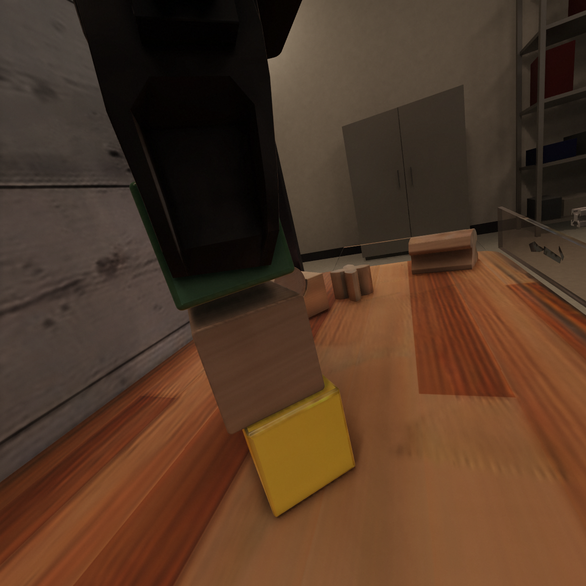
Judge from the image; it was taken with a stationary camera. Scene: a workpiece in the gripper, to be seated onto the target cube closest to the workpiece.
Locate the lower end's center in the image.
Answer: (234, 287)
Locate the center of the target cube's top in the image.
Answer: (238, 299)
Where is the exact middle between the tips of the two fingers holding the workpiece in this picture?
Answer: (222, 265)
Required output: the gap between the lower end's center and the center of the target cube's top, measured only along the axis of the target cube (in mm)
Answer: 4.0 mm
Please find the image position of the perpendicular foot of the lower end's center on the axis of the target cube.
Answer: (234, 286)
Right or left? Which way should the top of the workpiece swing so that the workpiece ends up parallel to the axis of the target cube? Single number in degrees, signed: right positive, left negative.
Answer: 2.3
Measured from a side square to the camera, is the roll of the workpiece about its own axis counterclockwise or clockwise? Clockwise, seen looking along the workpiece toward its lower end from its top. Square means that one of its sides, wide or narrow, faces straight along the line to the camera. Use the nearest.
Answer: Counterclockwise
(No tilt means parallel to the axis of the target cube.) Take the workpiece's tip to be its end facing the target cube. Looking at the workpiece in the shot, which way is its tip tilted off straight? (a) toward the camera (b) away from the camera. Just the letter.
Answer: a
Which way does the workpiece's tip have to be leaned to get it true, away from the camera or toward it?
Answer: Away
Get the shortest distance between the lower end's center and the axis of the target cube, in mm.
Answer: 2.0 mm
